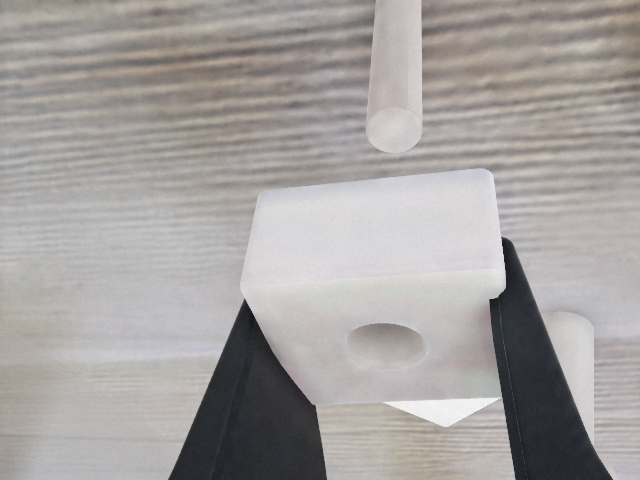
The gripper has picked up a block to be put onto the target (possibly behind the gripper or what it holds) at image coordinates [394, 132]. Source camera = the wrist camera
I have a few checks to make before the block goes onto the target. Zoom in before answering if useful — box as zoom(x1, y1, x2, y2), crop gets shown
zoom(250, 40, 600, 390)
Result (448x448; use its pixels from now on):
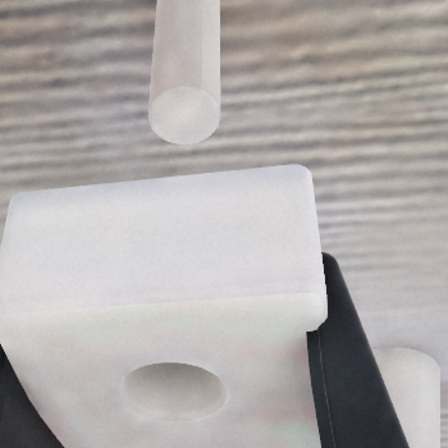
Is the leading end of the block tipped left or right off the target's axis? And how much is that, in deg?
Left, 1°
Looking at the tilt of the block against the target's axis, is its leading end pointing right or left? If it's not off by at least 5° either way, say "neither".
neither
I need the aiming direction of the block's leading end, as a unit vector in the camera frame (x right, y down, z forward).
[0.08, -0.75, 0.66]
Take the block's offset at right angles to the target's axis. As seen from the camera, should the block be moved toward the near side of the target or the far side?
near
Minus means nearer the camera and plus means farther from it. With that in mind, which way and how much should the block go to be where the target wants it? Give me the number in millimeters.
-5 mm
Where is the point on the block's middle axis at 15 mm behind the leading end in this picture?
(173, 388)
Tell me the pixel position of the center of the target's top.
(184, 118)
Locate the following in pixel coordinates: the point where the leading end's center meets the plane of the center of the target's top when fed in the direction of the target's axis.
(180, 152)
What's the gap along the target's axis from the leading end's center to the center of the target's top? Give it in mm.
20 mm
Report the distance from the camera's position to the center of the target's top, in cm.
10.5 cm
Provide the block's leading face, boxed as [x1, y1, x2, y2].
[6, 158, 322, 356]
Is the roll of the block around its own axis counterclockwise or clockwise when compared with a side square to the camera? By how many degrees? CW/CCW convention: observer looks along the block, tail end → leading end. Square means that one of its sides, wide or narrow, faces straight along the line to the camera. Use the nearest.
Counterclockwise, 10°
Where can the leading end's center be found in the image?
(176, 271)
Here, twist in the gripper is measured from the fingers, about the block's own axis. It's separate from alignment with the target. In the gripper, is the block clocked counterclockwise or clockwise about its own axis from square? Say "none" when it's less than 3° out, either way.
Clockwise
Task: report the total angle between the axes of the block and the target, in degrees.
1°
